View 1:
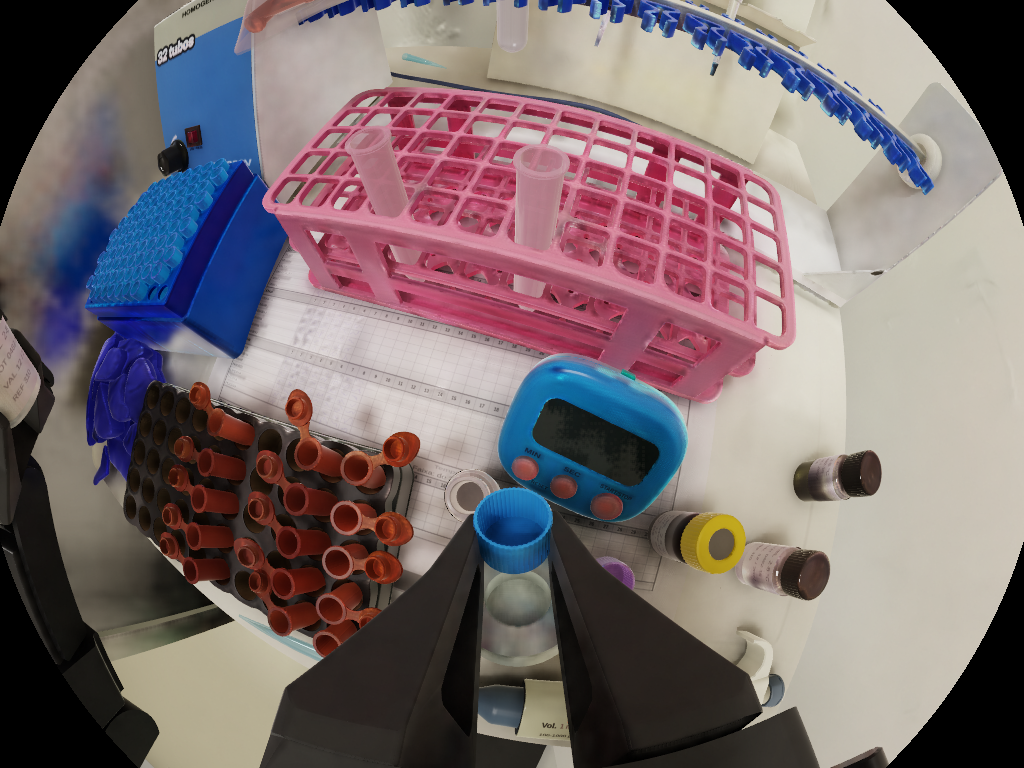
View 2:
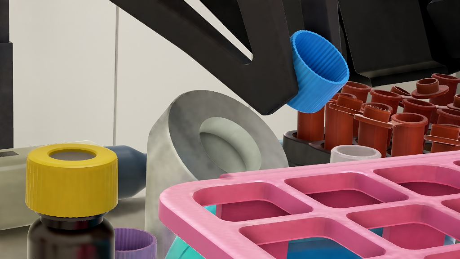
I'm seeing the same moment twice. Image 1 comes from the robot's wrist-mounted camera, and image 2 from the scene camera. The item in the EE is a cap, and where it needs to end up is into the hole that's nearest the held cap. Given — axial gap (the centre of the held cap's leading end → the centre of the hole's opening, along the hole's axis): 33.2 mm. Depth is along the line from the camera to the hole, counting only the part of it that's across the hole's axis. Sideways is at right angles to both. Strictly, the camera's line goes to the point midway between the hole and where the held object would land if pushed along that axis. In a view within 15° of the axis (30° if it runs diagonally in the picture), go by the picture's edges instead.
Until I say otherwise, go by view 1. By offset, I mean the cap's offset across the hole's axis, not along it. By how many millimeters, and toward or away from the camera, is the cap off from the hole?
1.7 mm away from the camera.
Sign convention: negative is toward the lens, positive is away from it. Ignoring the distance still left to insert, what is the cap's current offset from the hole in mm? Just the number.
1.7
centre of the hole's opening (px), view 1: (517, 596)
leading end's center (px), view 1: (514, 544)
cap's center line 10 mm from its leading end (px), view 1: (513, 525)
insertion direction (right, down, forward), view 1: [0.03, 0.85, 0.53]
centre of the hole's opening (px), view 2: (230, 146)
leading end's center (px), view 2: (293, 87)
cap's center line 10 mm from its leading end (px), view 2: (312, 65)
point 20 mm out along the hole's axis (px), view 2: (265, 109)
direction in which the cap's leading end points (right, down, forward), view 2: [-0.54, 0.60, 0.59]
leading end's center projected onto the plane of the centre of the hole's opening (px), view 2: (233, 150)
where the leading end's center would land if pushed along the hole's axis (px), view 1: (516, 592)
